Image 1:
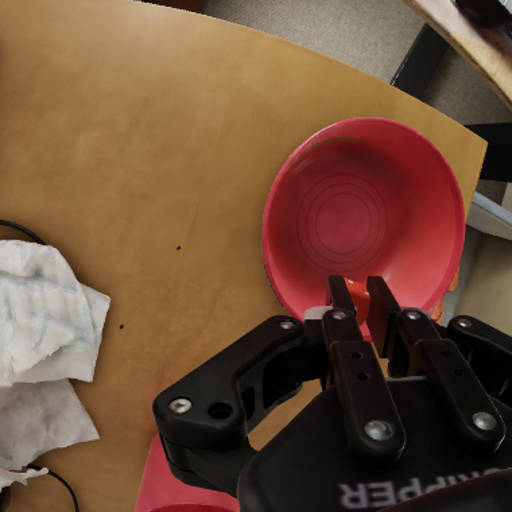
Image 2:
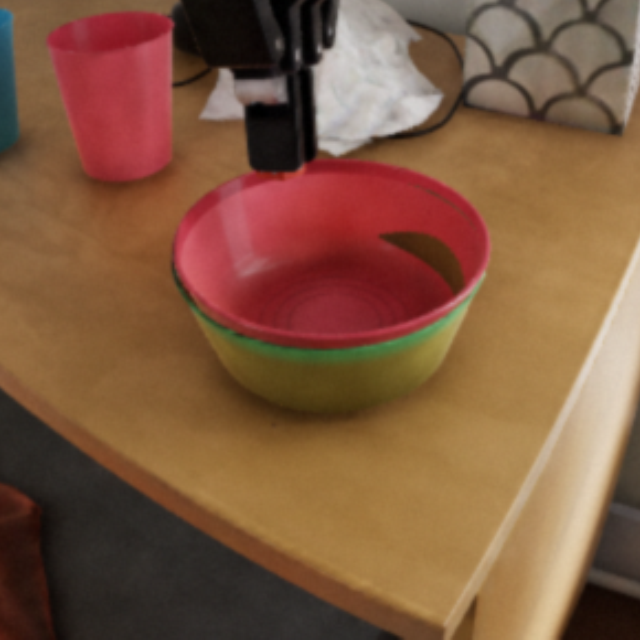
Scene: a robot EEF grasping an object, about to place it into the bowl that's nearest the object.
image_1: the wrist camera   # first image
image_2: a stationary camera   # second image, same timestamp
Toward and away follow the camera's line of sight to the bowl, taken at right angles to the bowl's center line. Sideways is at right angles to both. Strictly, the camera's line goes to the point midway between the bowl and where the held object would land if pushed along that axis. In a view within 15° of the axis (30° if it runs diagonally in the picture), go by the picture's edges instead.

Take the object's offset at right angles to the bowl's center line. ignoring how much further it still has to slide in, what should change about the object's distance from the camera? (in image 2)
make it closer
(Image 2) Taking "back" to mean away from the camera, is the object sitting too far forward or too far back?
too far back
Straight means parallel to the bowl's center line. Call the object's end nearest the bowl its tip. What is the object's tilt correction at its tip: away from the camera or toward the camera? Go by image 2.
The tip needs 16° away from the camera.
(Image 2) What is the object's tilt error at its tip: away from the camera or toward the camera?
The tip is off by 16° toward the camera.
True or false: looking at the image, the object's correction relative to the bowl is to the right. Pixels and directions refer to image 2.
True
